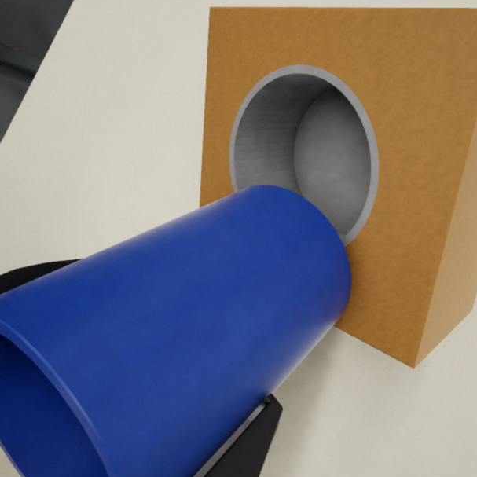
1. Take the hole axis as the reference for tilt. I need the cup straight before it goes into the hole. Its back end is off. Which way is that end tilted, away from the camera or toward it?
Toward the camera.
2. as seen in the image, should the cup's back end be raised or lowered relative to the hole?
it should be raised.
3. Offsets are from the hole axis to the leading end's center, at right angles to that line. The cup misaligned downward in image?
Yes
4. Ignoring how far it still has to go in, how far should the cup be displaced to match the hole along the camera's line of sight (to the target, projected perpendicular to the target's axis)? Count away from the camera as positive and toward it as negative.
-9.6 mm
